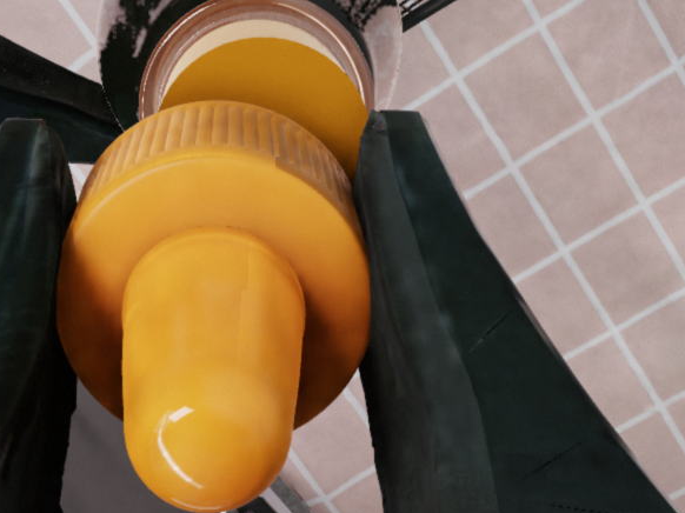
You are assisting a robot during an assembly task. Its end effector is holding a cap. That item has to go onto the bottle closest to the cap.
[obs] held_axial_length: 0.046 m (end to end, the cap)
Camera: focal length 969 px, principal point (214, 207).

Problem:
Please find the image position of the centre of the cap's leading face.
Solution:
(217, 240)

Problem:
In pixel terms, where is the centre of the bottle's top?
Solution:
(262, 147)

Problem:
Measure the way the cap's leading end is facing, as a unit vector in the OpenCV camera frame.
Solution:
[0.02, -0.29, 0.96]

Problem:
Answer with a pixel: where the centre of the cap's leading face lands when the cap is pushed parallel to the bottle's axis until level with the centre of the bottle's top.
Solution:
(218, 217)

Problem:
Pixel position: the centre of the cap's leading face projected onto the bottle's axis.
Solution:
(264, 166)

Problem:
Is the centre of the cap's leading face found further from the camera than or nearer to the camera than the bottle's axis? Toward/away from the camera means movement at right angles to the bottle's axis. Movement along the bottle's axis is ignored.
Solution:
further

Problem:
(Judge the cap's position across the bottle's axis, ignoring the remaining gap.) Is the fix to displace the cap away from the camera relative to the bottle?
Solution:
No

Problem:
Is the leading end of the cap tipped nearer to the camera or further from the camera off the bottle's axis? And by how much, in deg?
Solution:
further, 1°

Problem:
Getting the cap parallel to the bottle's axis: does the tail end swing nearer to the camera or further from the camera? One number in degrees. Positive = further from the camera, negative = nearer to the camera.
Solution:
+1
